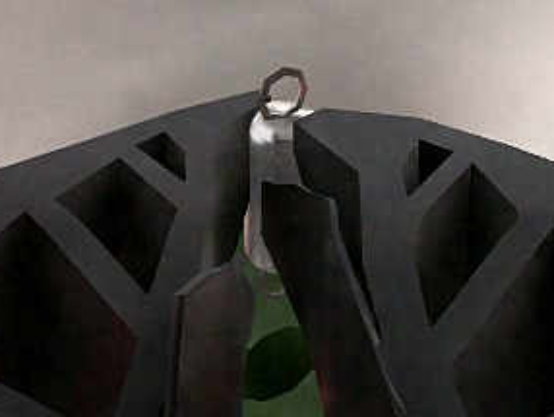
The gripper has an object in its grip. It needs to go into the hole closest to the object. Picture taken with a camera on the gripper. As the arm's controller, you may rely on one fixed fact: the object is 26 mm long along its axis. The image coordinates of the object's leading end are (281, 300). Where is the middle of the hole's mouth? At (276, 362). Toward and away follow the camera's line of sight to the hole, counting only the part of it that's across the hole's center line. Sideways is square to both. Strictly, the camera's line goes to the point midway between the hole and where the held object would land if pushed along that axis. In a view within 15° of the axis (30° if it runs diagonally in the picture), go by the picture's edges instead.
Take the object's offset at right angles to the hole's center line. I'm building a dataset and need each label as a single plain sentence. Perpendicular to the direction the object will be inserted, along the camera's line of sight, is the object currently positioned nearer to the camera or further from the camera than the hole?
It is positioned further from the camera.
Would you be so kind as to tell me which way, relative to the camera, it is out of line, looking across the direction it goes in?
Away from the camera
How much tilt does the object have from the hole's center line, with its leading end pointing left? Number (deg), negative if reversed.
24.1
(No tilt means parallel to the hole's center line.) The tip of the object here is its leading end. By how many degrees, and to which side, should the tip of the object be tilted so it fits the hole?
24.1° to the right
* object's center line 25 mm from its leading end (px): (282, 79)
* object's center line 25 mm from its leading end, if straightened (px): (173, 105)
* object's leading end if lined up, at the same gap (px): (260, 333)
